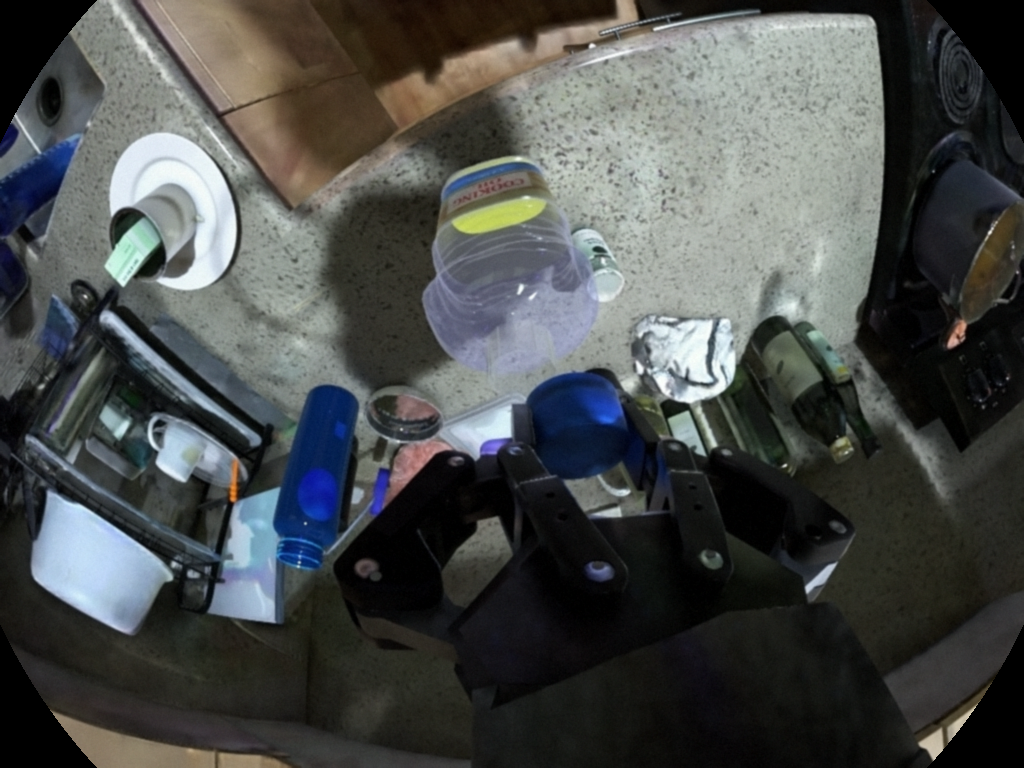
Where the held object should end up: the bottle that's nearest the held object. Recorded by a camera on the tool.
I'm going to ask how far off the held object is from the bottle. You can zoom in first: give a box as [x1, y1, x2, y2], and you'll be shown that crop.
[400, 250, 640, 490]
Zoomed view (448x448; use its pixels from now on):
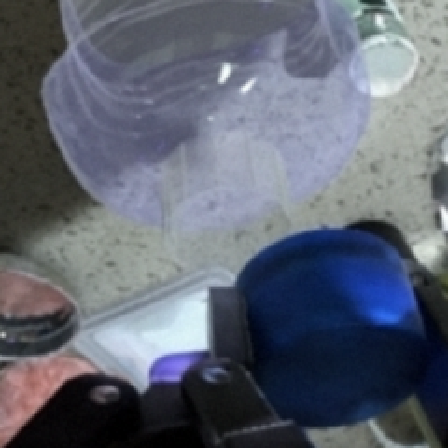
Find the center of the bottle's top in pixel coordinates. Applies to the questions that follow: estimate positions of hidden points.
[229, 234]
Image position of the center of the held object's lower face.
[319, 287]
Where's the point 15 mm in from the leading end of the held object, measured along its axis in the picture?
[329, 339]
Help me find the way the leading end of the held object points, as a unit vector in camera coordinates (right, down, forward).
[-0.05, -0.73, 0.68]
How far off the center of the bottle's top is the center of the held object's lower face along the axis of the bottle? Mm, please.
28.1 mm
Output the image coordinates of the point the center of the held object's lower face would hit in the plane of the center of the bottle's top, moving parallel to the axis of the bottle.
[301, 204]
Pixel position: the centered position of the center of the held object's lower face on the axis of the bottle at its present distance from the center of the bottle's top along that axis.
[239, 318]
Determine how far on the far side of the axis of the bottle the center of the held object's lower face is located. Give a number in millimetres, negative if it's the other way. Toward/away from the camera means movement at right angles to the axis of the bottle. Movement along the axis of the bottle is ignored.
-6.6
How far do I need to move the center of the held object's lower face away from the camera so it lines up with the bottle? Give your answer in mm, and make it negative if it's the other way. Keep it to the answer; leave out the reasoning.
6.6
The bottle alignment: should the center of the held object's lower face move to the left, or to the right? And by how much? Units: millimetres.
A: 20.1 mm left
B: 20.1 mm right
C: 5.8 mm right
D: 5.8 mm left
A
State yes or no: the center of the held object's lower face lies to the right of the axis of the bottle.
yes
